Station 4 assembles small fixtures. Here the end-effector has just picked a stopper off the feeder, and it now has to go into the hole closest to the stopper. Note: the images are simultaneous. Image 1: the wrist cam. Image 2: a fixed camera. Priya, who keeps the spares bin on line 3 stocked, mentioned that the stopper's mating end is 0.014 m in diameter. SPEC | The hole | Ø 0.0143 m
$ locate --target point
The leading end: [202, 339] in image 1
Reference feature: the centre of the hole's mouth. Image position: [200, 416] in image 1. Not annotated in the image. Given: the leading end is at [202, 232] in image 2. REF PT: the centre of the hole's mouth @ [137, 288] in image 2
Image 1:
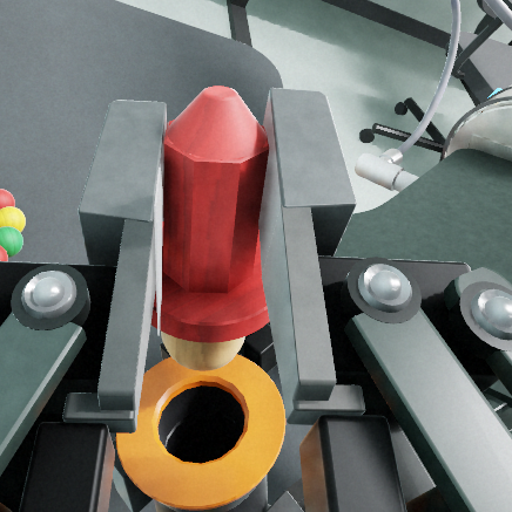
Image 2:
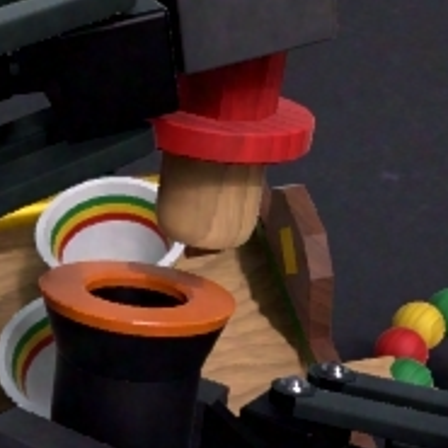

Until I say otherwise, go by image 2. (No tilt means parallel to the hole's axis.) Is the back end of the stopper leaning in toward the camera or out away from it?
toward
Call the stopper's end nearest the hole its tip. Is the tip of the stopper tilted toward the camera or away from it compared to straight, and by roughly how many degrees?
Away from the camera, 7.9°
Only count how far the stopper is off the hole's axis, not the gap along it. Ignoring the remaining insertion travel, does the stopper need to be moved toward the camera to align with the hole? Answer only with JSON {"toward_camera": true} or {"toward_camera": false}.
{"toward_camera": true}
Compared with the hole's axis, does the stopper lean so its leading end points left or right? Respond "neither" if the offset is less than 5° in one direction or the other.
neither
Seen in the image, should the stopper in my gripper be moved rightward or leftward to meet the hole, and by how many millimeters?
Leftward, 8.0 mm
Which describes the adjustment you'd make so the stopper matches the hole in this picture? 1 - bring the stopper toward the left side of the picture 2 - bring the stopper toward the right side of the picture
1
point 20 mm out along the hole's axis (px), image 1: [188, 332]
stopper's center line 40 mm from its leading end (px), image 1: [217, 131]
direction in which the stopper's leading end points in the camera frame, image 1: [-0.07, 0.84, 0.54]
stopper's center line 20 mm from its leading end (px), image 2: [224, 91]
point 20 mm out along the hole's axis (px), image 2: [154, 149]
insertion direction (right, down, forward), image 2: [-0.08, 0.95, 0.30]
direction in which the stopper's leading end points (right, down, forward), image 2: [-0.07, 0.90, 0.43]
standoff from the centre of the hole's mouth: 8.9 mm
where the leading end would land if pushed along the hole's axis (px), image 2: [194, 292]
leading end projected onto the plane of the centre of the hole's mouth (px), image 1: [206, 374]
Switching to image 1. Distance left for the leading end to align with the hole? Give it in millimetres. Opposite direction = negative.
2.0
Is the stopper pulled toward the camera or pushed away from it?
pushed
